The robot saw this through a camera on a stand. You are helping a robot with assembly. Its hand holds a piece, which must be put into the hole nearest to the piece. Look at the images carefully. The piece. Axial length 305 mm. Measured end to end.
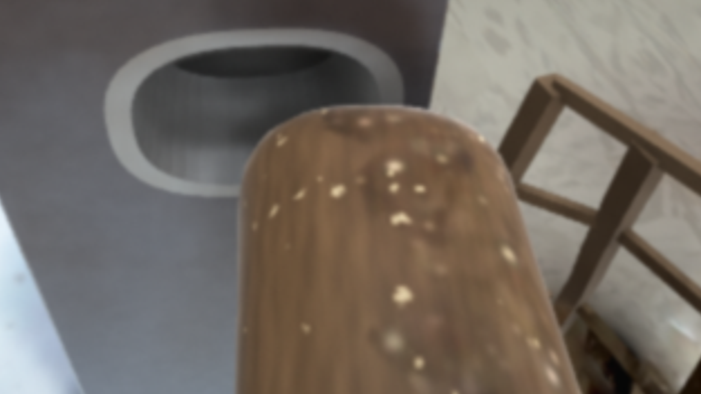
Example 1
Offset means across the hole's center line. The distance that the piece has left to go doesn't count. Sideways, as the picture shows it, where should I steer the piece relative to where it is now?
Further left
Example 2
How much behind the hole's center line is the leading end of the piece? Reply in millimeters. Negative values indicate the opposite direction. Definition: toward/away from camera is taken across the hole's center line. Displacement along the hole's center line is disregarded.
3.4
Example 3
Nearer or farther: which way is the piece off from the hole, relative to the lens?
Farther
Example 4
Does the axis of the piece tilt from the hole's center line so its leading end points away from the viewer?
Yes
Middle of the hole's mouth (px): (259, 120)
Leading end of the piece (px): (366, 159)
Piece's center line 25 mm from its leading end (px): (391, 344)
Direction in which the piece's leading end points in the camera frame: [-0.04, -0.53, 0.85]
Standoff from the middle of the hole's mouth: 6.5 mm
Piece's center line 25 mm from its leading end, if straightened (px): (414, 356)
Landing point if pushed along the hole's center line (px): (358, 122)
